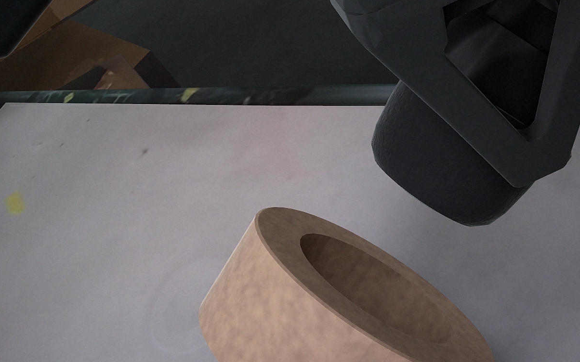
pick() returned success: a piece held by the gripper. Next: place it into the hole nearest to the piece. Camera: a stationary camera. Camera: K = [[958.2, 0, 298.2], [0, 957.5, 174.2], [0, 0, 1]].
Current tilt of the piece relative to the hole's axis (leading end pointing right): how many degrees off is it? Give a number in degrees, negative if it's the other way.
-1.7
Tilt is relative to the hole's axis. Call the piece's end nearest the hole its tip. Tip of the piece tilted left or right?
Left
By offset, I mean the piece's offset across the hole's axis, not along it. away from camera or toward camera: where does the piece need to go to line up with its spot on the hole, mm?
away from camera, 2 mm
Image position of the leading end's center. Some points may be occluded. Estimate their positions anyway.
(420, 196)
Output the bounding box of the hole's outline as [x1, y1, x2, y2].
[300, 233, 453, 343]
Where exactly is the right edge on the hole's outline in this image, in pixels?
(453, 337)
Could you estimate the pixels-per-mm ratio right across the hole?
3.6
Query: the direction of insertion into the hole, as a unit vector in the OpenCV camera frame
[-0.51, 0.83, 0.23]
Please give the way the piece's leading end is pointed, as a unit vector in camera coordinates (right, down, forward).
[-0.54, 0.81, 0.23]
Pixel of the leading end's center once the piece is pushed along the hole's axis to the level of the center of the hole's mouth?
(364, 279)
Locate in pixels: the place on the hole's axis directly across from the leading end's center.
(432, 202)
